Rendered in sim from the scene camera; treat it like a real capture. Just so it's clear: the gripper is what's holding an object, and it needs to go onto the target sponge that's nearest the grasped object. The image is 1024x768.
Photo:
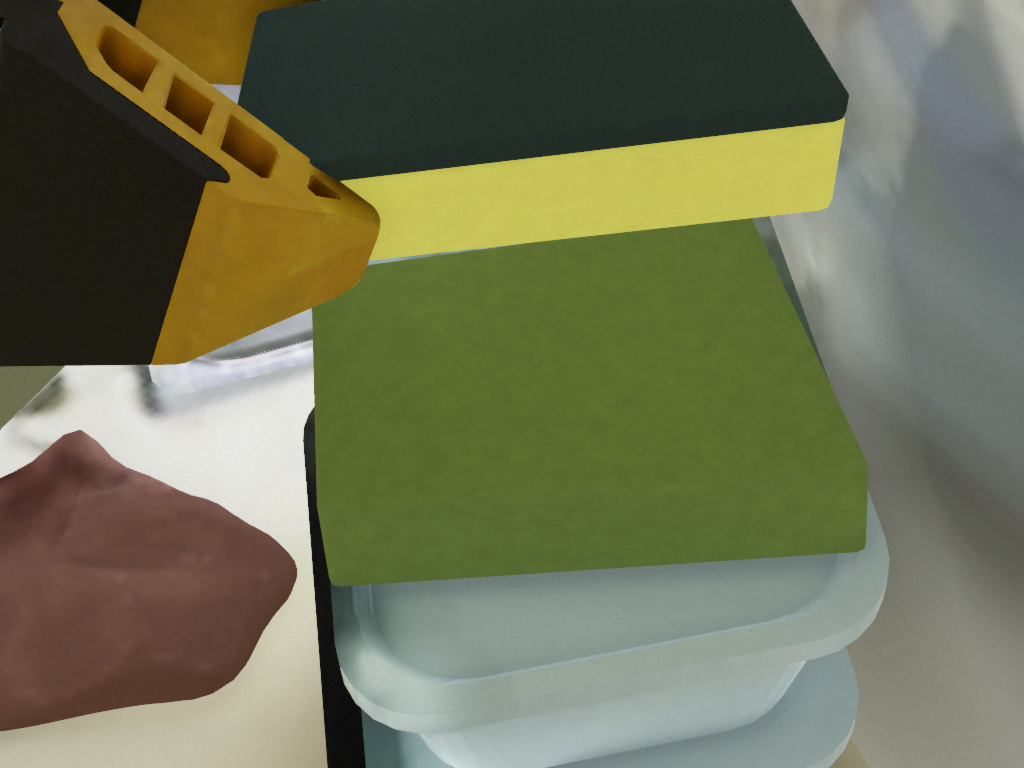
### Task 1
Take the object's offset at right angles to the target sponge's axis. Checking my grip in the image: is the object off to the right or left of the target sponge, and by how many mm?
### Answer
Left, 5.7 mm

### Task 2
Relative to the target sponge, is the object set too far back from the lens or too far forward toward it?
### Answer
Too far back from the lens, 9.4 mm.

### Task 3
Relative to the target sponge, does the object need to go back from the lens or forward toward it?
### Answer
Forward toward the lens, 9.4 mm.

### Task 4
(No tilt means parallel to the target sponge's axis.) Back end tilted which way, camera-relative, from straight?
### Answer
Away from the camera.

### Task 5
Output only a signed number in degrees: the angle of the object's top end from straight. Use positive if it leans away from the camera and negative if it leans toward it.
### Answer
12.3

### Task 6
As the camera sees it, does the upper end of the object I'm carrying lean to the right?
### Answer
No

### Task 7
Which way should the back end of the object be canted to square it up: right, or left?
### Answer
It should be canted right.

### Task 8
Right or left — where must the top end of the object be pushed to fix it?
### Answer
It must be pushed to the right.
